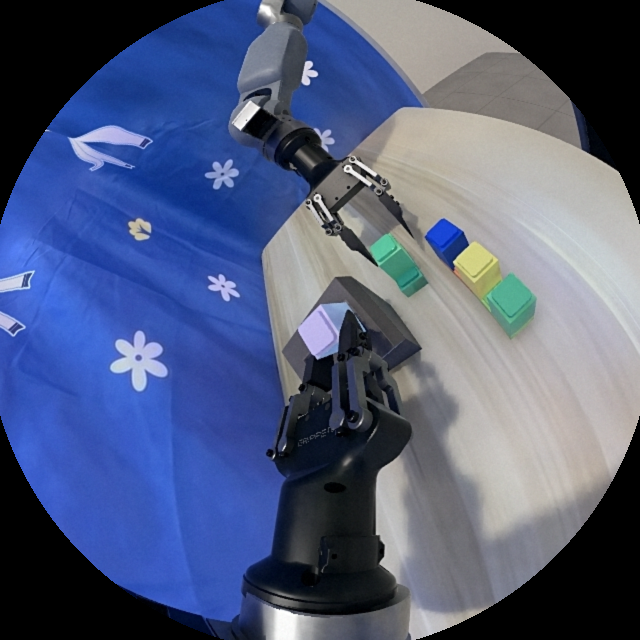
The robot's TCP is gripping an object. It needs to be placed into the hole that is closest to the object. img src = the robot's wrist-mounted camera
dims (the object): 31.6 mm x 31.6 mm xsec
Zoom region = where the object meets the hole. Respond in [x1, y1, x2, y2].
[280, 260, 380, 360]
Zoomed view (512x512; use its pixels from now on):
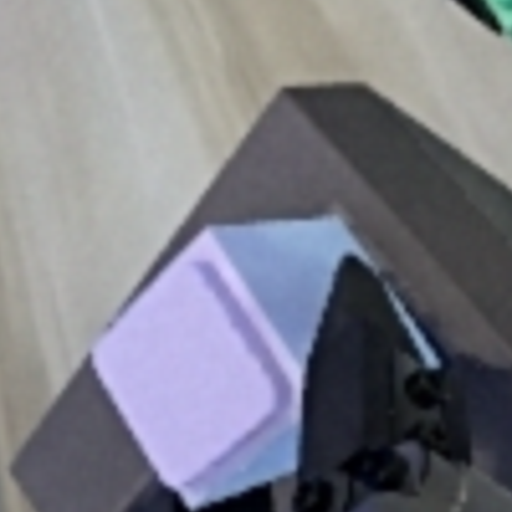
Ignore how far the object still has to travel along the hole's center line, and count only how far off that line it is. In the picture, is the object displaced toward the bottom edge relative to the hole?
No
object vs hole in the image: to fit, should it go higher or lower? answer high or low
low
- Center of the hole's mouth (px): x=341, y=350
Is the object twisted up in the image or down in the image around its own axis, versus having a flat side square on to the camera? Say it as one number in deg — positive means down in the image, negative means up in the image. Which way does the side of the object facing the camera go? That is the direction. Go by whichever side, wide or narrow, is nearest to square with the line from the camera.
-23
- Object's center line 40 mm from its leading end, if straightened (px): x=181, y=393
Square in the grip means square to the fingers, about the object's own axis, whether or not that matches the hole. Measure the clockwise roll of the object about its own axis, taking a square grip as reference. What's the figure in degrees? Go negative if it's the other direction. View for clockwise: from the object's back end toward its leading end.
+1
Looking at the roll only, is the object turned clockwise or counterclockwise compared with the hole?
Clockwise
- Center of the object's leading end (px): x=329, y=341
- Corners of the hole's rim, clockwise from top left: x=336, y=221, x=455, y=364, x=344, y=473, x=239, y=339
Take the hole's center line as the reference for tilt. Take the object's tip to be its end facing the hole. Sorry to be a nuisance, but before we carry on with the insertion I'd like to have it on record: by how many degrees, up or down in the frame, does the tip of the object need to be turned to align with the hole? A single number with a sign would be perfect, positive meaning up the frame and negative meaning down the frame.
+3°
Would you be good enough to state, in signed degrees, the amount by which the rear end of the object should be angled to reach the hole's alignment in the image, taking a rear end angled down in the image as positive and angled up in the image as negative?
+3°
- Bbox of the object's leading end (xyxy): [227, 216, 442, 462]
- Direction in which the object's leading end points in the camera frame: [0.61, -0.10, 0.79]
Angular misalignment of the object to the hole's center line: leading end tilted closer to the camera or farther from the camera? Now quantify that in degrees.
Farther, 4 degrees
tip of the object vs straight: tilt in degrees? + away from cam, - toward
+4°
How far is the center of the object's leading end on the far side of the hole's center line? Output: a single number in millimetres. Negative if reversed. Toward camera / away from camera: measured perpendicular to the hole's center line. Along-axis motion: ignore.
-1
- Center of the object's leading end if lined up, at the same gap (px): x=330, y=355
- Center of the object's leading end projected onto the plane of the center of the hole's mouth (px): x=340, y=337
